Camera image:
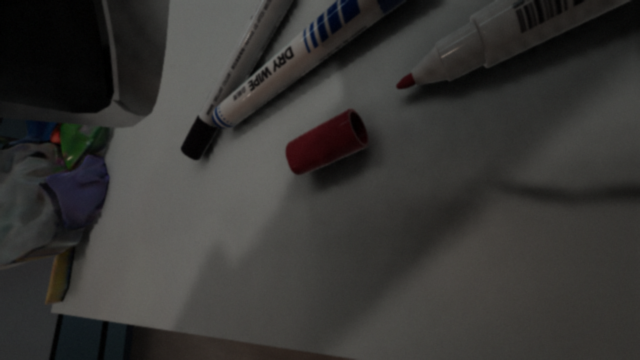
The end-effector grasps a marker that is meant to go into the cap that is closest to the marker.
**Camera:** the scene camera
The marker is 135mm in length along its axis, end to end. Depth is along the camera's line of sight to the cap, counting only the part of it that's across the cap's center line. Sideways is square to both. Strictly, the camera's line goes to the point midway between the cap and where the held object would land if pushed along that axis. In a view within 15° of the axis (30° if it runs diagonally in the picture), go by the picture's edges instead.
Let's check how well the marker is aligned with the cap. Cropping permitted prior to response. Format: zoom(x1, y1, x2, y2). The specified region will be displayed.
zoom(320, 0, 520, 200)
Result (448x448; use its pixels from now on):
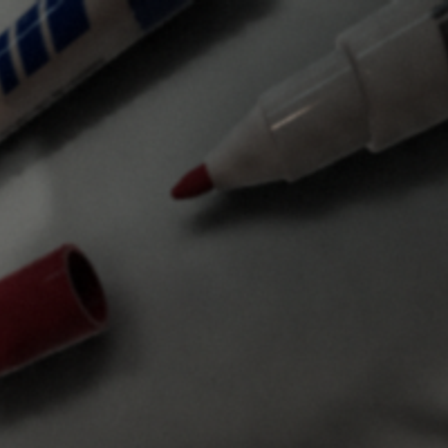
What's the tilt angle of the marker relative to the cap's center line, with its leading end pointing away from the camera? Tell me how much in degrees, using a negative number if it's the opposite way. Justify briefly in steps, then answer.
Leading end at (171, 196)
20 mm back along its center line: (322, 114)
If it were straight, that would be at (321, 115)
The difference has a component of 1.1 px toward the camera
At about 1.24 px/mm, that's 1.1 / 1.24 = 0.9 mm
Its back end leans asin(0.9 / 20) = 3° that way, so its leading end points away from the camera
Answer: 3
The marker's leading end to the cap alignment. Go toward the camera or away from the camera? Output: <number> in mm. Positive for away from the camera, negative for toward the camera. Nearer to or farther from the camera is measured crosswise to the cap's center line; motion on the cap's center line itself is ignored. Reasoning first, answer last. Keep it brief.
Leading end at (171, 196), cap at (87, 286)
Gap along the axis ≈ 15.1 mm
Pushed straight in, it lands at (84, 243)
Its miss has a component of 14.7 px away from the camera
Scale that way ≈ 1.93 px/mm
Offset = 14.7 / 1.93 = 7.6 mm
Answer: -7.6
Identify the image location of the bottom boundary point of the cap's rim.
(103, 321)
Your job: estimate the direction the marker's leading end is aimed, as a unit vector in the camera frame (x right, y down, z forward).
[-0.76, 0.27, 0.58]
